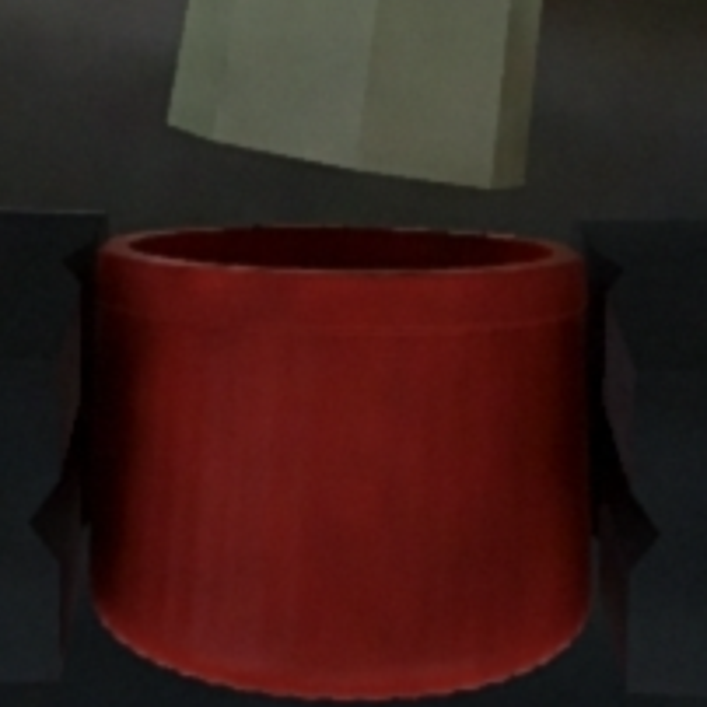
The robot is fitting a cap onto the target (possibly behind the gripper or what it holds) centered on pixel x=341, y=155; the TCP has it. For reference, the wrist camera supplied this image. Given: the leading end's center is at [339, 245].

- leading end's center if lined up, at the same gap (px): [331, 228]
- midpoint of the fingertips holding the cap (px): [337, 305]
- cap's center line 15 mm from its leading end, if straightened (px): [301, 520]

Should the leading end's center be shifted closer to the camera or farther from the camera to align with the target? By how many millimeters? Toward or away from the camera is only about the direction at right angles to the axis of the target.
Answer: Can't tell exactly from this view: somewhere between 1 mm closer and 17 mm farther. A closer look or another angle would help.
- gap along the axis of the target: 5 mm

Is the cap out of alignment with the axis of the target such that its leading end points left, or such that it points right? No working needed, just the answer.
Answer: left

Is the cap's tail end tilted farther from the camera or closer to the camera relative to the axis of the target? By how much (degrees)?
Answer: closer, 1°

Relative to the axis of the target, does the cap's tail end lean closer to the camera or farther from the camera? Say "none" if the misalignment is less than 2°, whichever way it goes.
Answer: none
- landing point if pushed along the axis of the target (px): [351, 164]
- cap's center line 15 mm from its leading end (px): [339, 526]
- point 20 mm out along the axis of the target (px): [295, 479]
